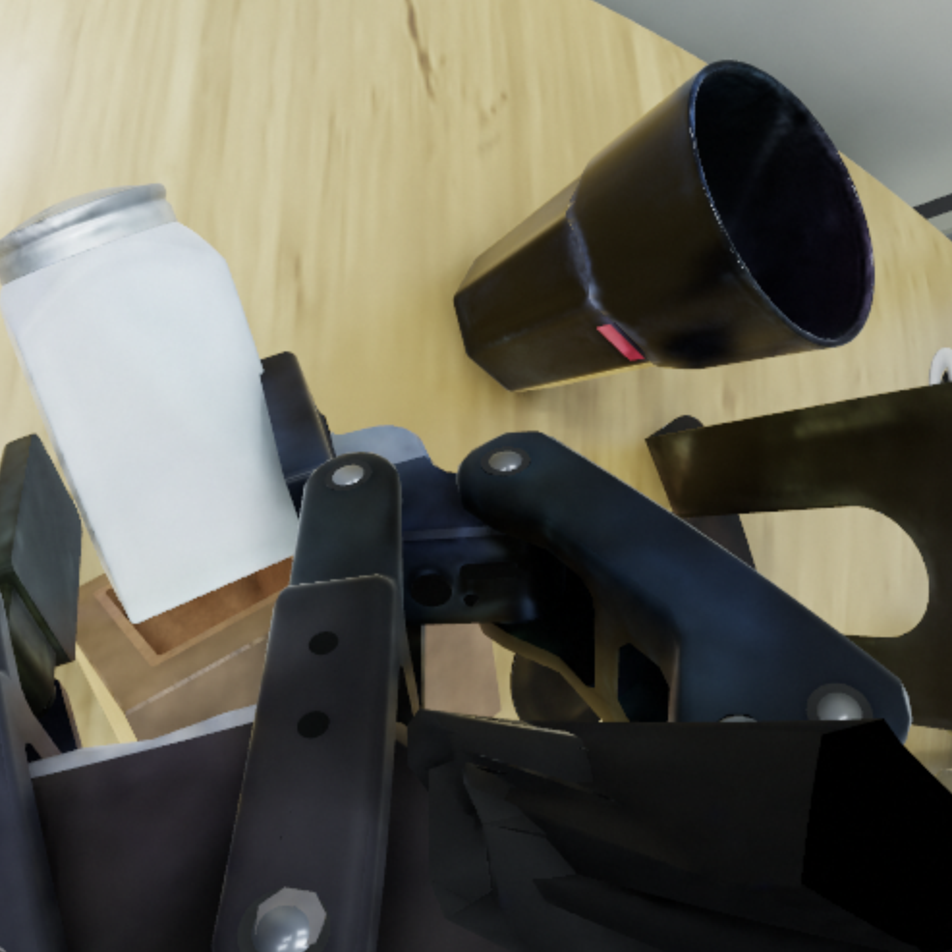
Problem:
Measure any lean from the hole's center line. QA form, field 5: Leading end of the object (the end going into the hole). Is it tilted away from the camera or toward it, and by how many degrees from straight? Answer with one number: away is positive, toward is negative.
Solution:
-7°
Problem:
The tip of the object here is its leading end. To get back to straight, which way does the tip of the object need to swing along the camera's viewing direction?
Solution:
Away from the camera
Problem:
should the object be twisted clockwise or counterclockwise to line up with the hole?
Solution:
counterclockwise
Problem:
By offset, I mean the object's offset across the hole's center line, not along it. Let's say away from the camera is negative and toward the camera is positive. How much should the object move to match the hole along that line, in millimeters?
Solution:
-23.8 mm
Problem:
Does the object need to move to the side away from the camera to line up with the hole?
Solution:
Yes
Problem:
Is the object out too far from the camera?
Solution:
No
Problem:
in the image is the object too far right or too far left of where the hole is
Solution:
too far right
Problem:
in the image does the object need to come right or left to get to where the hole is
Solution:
left
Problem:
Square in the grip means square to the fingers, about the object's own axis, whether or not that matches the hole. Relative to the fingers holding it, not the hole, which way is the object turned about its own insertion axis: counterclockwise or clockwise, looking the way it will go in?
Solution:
Counterclockwise
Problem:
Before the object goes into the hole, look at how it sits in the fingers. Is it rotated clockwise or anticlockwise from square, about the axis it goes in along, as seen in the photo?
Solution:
It's rotated anticlockwise from square.
